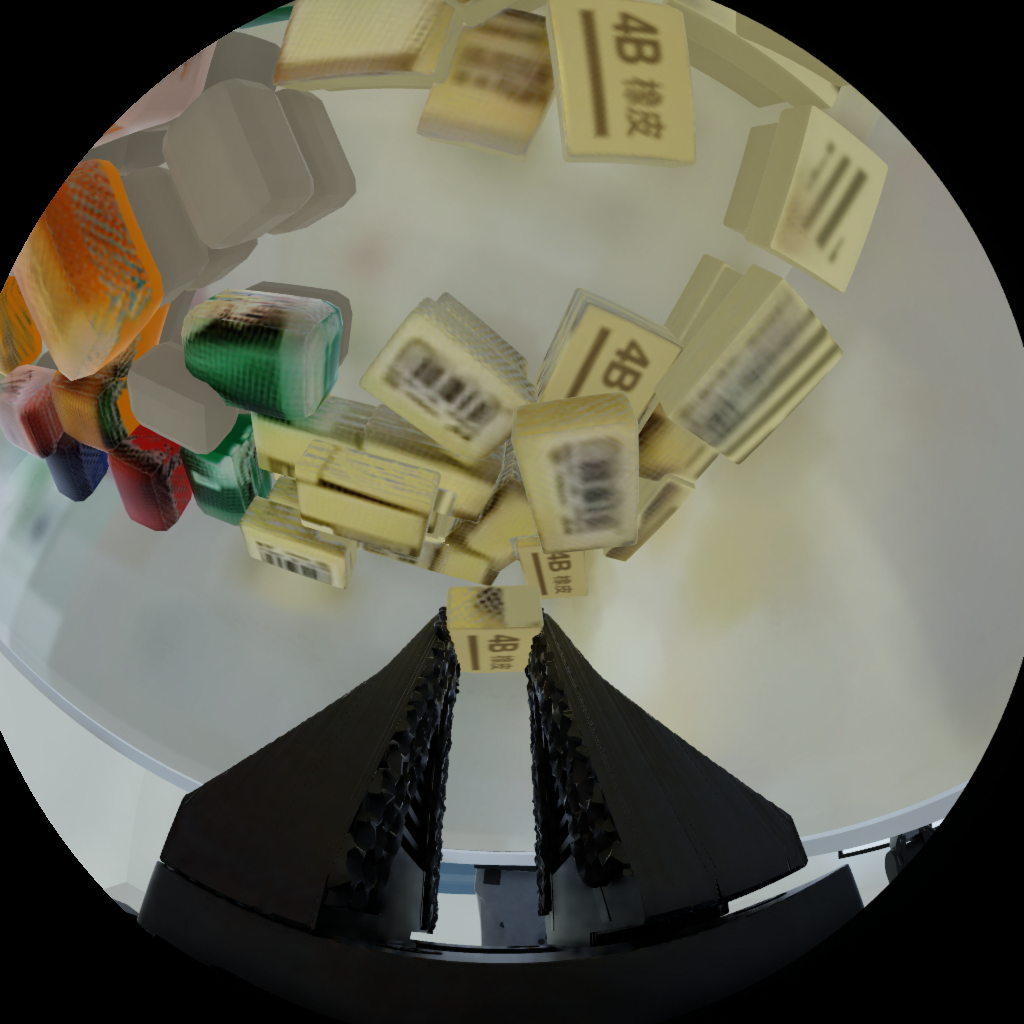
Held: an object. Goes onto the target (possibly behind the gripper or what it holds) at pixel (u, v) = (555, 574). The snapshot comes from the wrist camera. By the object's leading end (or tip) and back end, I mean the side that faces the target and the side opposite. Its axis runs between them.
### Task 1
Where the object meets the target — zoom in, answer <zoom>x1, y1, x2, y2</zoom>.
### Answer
<zoom>310, 420, 660, 770</zoom>
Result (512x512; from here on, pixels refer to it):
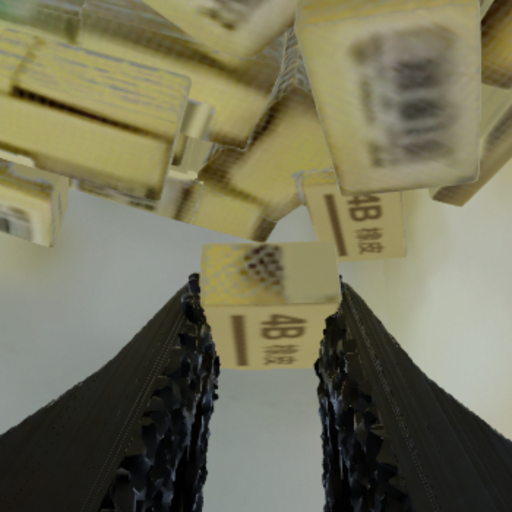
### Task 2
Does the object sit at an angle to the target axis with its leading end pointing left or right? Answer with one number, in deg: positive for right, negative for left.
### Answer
-6.4
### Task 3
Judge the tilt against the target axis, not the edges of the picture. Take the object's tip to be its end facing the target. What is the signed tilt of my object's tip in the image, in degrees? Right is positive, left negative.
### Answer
-6.4°
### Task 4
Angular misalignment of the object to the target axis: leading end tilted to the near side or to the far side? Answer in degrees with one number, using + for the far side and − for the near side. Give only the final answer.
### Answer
-2.3
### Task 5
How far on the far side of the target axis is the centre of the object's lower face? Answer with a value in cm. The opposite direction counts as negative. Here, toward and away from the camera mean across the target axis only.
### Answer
-0.03
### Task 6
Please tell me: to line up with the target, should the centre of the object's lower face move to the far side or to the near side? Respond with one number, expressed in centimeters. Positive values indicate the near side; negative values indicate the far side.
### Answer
-0.03
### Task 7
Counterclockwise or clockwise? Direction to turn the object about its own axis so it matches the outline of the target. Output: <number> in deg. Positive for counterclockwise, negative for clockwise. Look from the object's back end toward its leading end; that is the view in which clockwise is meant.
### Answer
14.0
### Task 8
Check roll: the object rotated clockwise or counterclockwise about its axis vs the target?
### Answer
Clockwise
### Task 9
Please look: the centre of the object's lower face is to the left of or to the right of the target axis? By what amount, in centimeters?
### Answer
1.65 cm left
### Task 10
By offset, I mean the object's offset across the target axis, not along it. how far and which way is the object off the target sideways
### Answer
16.5 mm left
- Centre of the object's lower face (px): (267, 285)
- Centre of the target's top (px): (358, 226)
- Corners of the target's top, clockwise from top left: (298, 185), (402, 176), (408, 259), (322, 265)
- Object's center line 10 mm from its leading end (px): (269, 337)
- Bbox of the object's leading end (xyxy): [200, 237, 336, 320]
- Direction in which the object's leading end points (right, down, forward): [-0.06, -0.75, 0.66]
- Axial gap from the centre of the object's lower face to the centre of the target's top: 1.39 cm
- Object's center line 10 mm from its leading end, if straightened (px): (263, 336)
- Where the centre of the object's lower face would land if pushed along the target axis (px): (273, 222)
